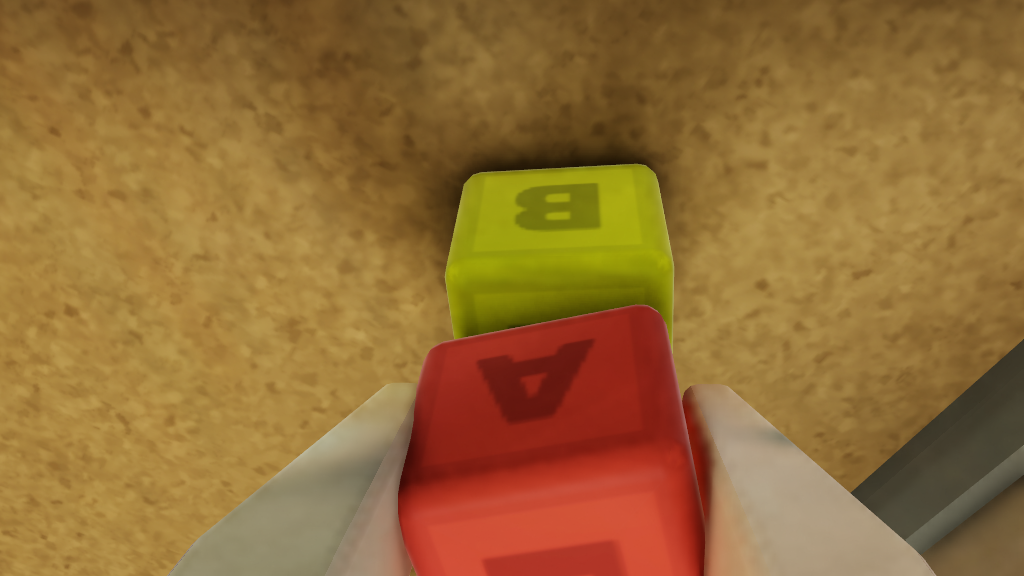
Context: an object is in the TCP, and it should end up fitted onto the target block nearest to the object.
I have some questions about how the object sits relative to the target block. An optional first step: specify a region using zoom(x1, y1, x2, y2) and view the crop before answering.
zoom(340, 136, 780, 576)
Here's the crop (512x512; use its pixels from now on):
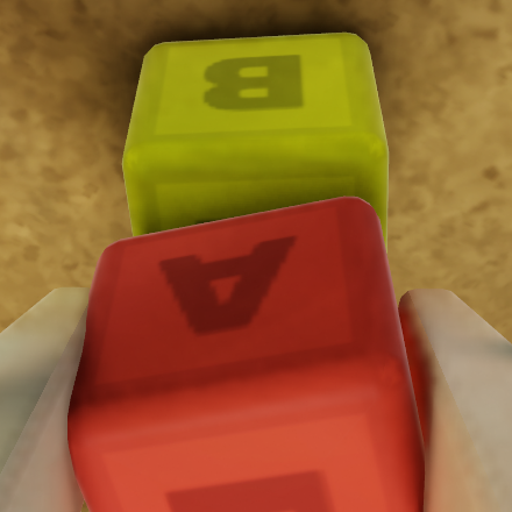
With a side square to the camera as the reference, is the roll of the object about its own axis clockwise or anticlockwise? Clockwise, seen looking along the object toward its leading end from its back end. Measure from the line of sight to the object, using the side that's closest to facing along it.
Anticlockwise
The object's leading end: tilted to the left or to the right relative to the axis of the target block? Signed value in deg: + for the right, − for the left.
+0.1
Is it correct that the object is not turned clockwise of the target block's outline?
Yes
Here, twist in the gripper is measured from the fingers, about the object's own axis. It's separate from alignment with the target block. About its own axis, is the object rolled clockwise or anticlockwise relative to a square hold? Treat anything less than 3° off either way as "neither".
Anticlockwise
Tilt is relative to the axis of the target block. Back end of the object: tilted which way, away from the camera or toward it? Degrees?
Toward the camera, 5.4°
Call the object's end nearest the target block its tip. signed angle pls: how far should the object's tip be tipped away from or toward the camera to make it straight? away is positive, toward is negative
-5.4°
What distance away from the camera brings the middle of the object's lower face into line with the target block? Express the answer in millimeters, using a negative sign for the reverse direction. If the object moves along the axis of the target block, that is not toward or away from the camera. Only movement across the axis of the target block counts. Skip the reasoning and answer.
-3.2
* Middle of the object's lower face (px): [261, 321]
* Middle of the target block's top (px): [259, 258]
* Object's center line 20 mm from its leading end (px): [260, 429]
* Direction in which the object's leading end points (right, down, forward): [0.06, -0.47, 0.88]
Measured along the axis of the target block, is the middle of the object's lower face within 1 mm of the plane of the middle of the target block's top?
No
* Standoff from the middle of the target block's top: 8.8 mm
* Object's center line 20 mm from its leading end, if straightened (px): [261, 441]
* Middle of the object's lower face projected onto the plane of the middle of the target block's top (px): [261, 277]
